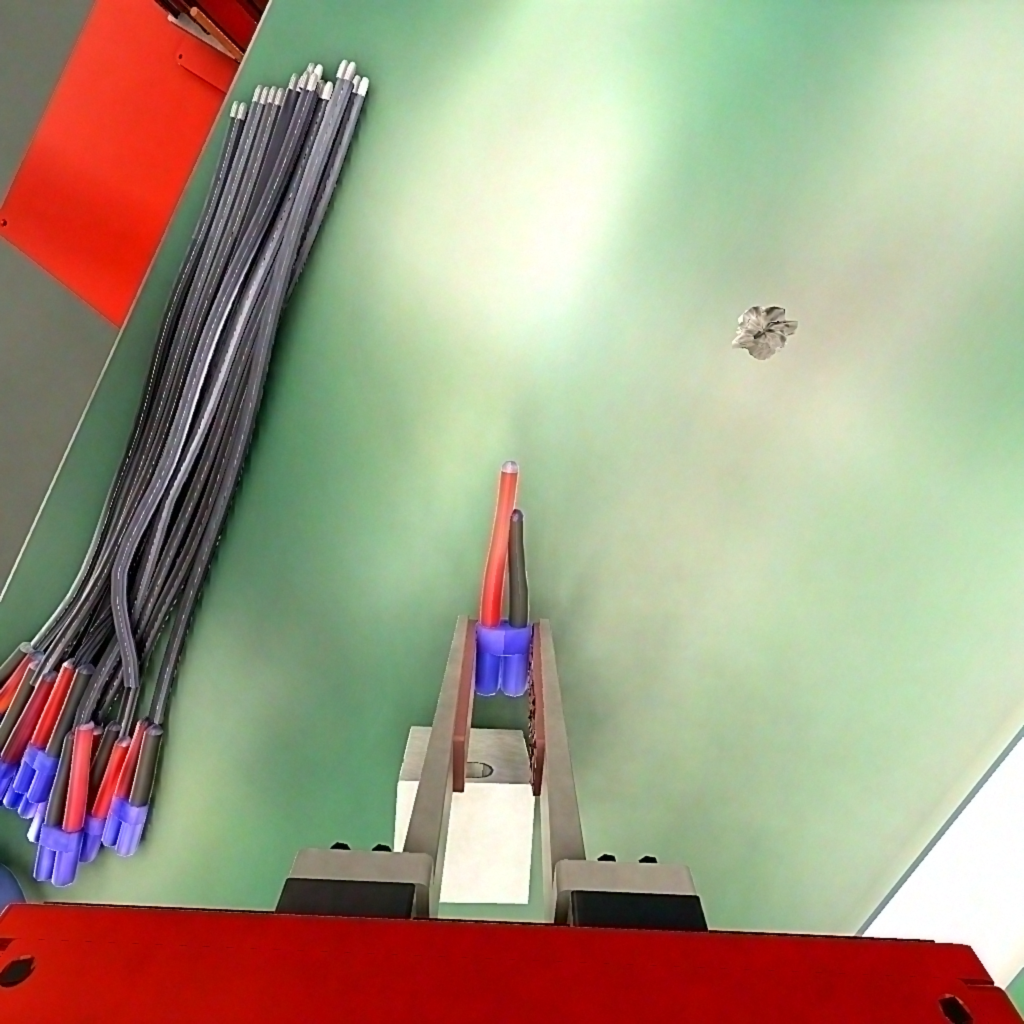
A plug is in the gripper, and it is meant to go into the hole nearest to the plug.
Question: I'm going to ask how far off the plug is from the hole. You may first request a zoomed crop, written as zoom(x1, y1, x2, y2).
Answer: zoom(310, 500, 670, 860)
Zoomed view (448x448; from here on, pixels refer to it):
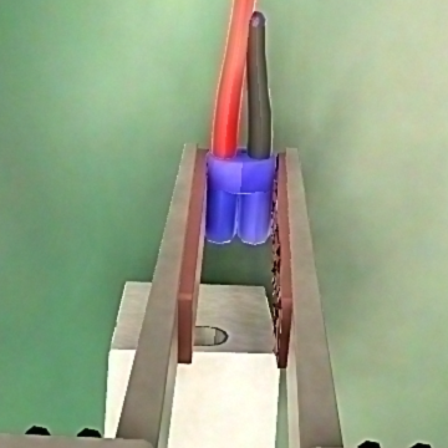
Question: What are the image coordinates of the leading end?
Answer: (236, 235)
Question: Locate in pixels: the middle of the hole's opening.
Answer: (187, 335)
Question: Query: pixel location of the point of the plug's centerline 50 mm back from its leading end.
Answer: (247, 61)
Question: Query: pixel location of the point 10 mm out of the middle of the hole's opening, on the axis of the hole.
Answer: (189, 297)
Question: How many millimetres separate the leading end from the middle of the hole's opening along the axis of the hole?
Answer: 24.0 mm
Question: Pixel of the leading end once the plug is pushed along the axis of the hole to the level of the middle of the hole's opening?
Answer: (230, 324)
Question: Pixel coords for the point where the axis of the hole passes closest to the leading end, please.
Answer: (192, 243)
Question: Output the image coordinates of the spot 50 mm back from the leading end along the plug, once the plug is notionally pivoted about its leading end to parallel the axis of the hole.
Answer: (247, 50)
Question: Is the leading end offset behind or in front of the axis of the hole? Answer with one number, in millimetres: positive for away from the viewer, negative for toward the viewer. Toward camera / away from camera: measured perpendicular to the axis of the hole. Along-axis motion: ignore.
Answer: 8.1
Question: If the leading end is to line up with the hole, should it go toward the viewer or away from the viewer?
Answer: Toward
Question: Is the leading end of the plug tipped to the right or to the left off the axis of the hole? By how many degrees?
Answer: 0 degrees
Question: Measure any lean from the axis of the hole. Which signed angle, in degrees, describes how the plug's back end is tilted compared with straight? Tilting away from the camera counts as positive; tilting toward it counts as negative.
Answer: -16°
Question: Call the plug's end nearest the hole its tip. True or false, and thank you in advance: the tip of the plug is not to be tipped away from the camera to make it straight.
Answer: True
